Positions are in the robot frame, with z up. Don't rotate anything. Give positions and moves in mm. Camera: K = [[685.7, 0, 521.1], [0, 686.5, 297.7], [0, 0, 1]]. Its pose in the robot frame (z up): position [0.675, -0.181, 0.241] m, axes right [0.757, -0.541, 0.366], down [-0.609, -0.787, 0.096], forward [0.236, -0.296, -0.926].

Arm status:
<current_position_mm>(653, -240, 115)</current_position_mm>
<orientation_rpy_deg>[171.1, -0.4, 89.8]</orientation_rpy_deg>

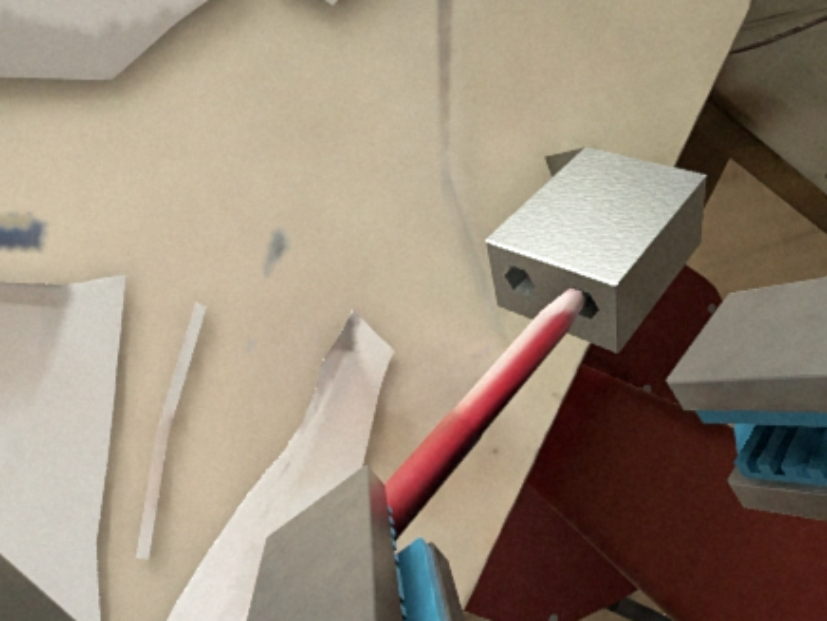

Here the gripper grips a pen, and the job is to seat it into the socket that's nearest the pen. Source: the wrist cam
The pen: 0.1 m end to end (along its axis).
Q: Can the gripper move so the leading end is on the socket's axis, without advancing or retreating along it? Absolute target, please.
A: (651, -245, 110)
